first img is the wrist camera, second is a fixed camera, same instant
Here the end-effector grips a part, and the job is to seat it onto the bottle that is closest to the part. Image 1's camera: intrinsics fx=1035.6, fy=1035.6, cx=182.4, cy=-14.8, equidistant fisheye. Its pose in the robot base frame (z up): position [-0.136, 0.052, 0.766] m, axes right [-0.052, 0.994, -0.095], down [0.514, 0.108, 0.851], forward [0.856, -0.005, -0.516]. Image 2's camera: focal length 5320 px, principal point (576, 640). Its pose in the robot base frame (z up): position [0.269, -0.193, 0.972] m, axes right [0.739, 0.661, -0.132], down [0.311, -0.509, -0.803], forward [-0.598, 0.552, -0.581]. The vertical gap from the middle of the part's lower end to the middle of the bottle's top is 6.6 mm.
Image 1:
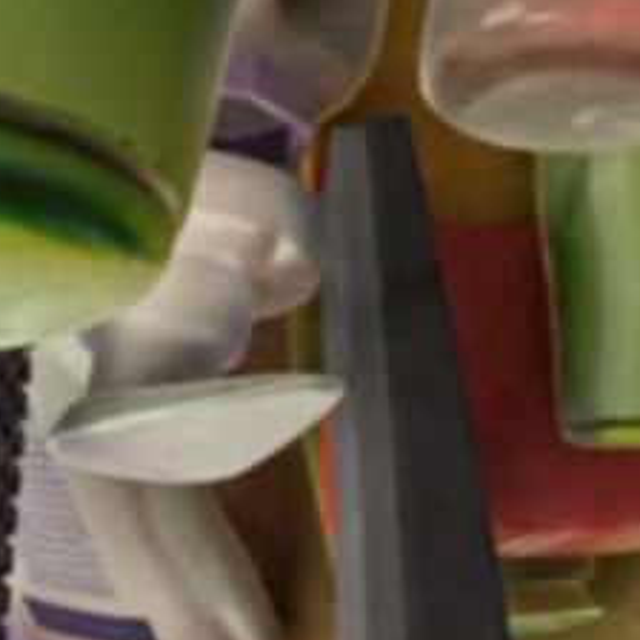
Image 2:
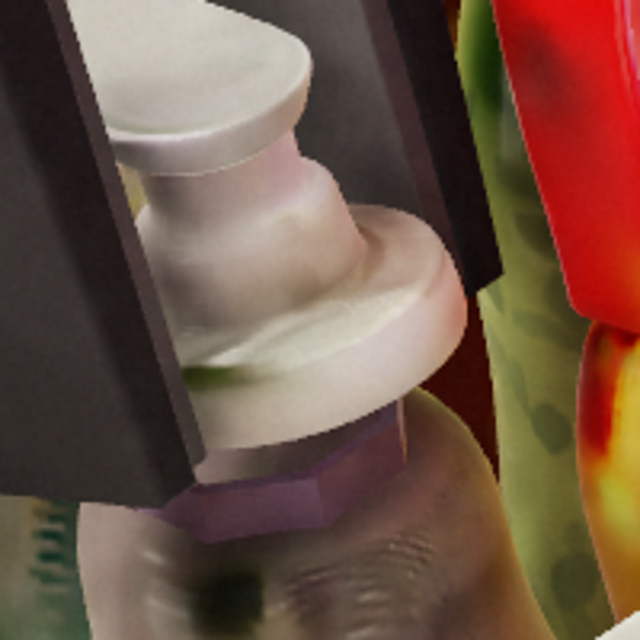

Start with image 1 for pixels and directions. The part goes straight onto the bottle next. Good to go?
No. Tilt the part's rear end 8 deg further from the camera, pivoting on its leading end. Move the part 6.0 mm nearer to the camera. Then push it straight on.
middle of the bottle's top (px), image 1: (192, 136)
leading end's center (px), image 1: (186, 212)
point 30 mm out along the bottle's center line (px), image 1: (163, 417)
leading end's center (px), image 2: (293, 361)
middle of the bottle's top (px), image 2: (255, 407)
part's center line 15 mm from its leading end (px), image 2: (245, 207)
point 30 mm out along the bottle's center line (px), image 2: (194, 110)
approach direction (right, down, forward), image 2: [0.13, 0.80, 0.58]
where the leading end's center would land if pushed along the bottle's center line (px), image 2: (306, 425)
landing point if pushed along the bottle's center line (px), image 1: (192, 156)
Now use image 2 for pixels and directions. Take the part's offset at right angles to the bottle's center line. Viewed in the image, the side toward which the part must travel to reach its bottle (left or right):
Left
